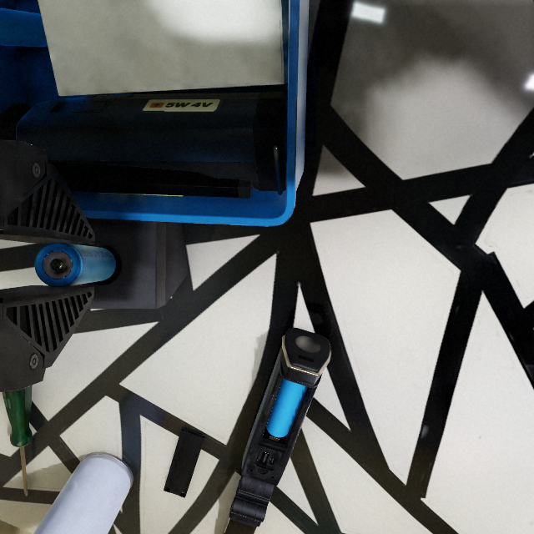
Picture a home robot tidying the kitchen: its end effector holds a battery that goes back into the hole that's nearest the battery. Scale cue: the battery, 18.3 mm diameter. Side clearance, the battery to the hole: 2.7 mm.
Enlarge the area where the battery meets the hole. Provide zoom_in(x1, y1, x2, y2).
zoom_in(10, 190, 170, 350)
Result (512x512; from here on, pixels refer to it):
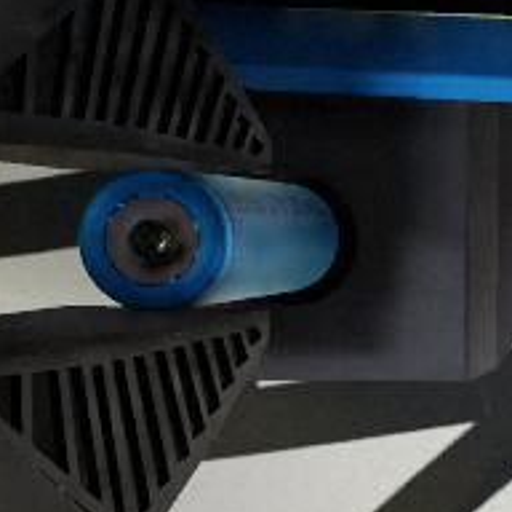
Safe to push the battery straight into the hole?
No. Swing the battery's back end 4° further from the camera, pivoting on its leading end. Move the battery 4 mm further from the camera. Then guide it straight in.
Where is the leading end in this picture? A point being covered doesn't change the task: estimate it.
(284,237)
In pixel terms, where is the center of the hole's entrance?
(291,240)
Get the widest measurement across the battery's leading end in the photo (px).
111 px
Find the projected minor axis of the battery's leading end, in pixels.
107 px
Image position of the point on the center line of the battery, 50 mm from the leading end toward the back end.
(192,239)
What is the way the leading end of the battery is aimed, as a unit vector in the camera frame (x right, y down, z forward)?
[-0.10, -0.01, 0.99]
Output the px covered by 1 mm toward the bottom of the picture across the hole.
5.5
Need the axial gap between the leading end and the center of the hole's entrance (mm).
16 mm
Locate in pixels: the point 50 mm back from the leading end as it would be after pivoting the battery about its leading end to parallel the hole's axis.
(164,238)
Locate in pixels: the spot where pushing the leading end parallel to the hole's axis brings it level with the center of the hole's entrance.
(312,237)
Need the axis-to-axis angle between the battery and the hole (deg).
4°
